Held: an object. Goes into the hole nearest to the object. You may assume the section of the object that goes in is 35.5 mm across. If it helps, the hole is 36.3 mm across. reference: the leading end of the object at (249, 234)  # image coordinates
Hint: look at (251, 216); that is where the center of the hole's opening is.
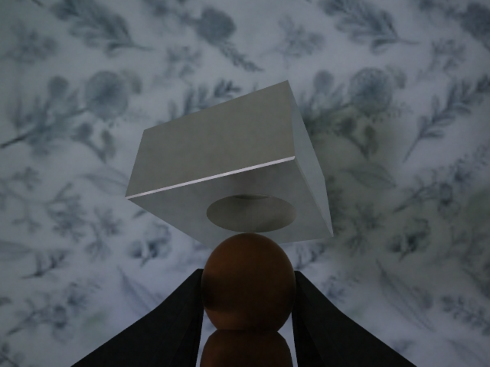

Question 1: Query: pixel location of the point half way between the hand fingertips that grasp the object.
(248, 281)
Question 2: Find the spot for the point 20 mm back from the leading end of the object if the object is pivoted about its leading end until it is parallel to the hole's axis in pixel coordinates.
(248, 285)
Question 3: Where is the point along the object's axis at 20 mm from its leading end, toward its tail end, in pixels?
(248, 285)
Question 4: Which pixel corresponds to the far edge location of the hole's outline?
(251, 232)
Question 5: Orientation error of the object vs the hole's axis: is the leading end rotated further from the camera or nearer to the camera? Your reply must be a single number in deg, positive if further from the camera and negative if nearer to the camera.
-3
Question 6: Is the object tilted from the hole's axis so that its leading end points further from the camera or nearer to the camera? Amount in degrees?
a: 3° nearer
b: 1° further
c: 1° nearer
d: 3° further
a
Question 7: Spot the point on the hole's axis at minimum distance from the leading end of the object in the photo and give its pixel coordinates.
(251, 228)
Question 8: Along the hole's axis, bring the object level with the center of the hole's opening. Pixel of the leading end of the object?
(249, 222)
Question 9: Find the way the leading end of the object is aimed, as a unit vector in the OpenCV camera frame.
[0.03, -0.88, 0.48]
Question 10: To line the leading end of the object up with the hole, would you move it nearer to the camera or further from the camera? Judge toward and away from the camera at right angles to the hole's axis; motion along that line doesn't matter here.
Nearer
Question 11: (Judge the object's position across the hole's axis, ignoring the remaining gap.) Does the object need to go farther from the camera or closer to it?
Closer to the camera, by 6 mm.
